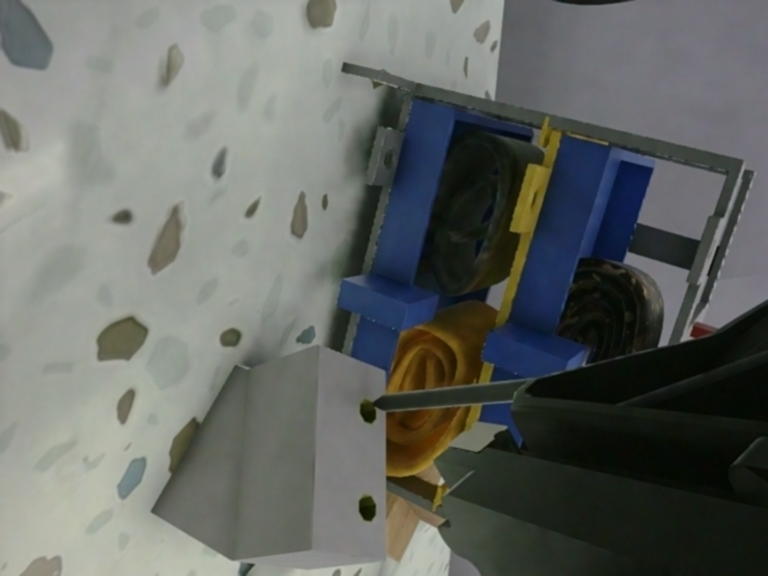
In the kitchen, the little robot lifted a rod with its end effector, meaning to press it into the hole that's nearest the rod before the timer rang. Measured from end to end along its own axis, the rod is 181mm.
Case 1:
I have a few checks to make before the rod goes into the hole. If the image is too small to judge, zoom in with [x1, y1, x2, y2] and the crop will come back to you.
[350, 340, 460, 450]
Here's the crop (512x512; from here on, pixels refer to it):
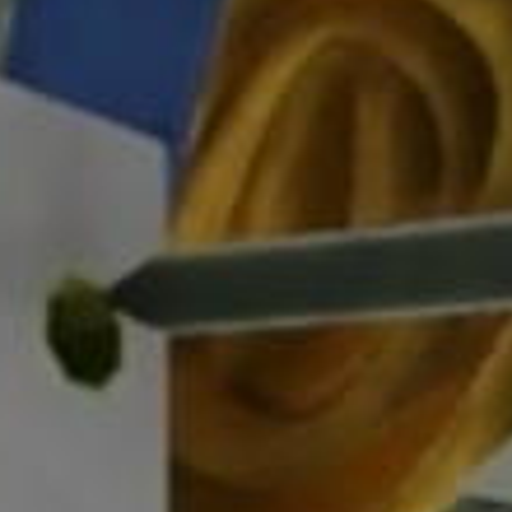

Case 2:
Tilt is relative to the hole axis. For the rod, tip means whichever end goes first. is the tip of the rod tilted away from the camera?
yes

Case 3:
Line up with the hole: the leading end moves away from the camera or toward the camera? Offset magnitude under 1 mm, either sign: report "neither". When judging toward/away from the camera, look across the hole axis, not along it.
neither

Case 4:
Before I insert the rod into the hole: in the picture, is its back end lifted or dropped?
Dropped

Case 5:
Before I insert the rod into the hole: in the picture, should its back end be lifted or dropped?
Lifted

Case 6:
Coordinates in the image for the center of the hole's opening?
(84, 332)

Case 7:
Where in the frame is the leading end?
(114, 297)

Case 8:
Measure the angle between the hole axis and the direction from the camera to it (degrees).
50

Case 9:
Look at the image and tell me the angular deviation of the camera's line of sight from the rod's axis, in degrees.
35

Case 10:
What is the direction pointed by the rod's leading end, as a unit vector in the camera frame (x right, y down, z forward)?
[-0.58, 0.17, 0.79]

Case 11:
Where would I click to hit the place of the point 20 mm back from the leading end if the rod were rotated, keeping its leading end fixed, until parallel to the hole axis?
(306, 244)

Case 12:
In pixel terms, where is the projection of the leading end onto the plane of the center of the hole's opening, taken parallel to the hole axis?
(80, 307)
